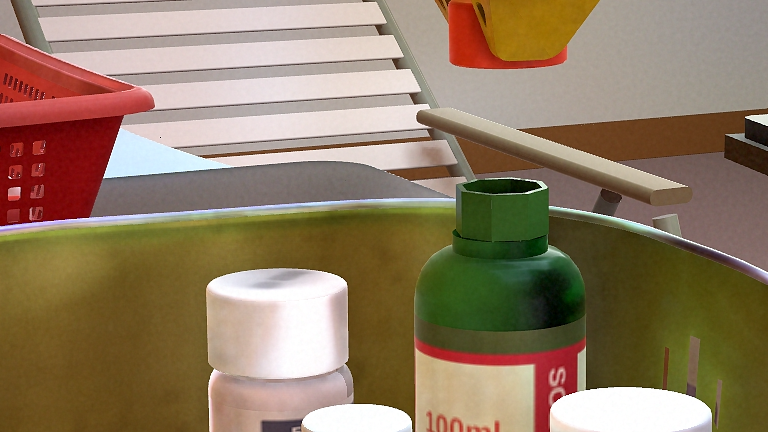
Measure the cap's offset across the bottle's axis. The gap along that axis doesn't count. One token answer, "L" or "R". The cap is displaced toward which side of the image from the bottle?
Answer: R
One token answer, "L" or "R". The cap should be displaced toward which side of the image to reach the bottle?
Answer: L
